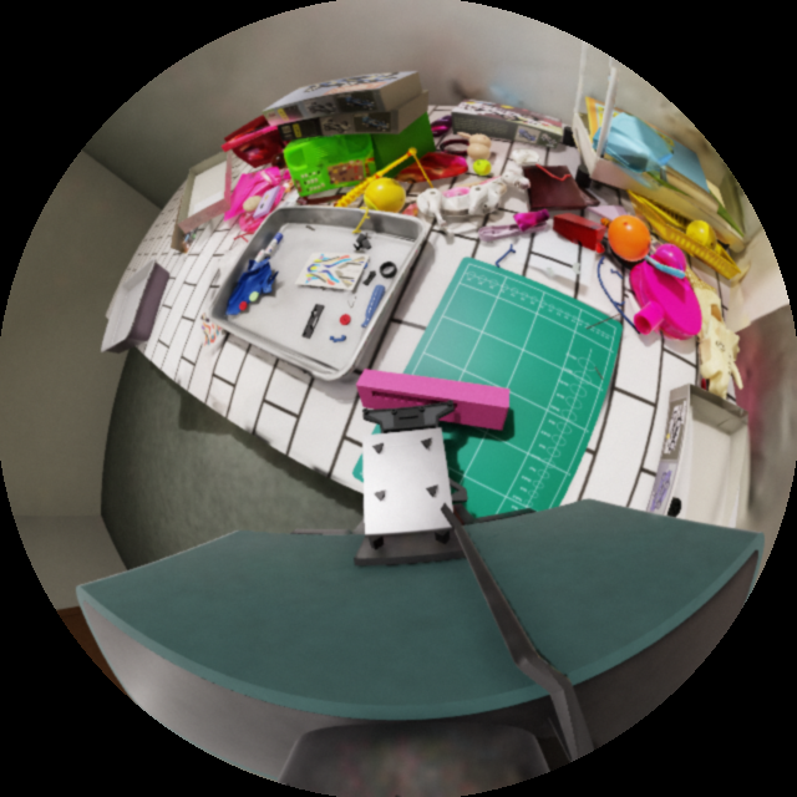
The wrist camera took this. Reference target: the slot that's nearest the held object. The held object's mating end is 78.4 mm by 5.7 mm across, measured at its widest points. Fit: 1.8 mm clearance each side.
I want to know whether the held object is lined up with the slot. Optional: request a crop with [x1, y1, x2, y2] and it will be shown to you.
[310, 300, 500, 490]
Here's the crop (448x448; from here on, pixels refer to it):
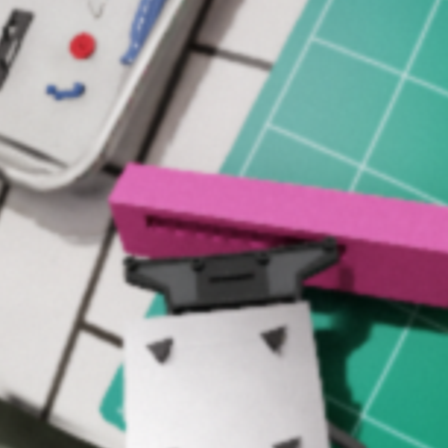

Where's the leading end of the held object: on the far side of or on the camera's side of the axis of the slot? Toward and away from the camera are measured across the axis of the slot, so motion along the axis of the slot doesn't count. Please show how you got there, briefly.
Leading end at [229, 250], slot at [242, 236]
Gap along the axis ≈ 15.9 mm
Pushed straight in, it lands at [241, 219]
Its miss has a component of 15.8 px towards the camera
Scale that way ≈ 1.66 px/mm
Offset = 15.8 / 1.66 = 9.5 mm
=> camera's side

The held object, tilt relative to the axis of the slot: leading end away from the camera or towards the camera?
away

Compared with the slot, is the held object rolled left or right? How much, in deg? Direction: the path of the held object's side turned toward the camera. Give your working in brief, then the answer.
Across its leading end, its midline runs from [125, 261] to [334, 240]
Matched to the slot, that would run from [125, 261] to [334, 240]
So it's rolled about 0°
=> 0°

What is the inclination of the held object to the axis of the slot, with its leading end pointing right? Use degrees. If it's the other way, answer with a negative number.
-18

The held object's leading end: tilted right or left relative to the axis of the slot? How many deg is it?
18° left

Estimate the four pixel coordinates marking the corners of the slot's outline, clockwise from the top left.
[143, 214], [346, 244], [345, 260], [147, 229]

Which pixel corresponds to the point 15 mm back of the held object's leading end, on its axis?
[232, 283]

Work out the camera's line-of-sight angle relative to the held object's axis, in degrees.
50

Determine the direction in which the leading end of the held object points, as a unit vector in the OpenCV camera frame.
[-0.04, -0.74, 0.67]

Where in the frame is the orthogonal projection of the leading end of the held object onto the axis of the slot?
[231, 267]
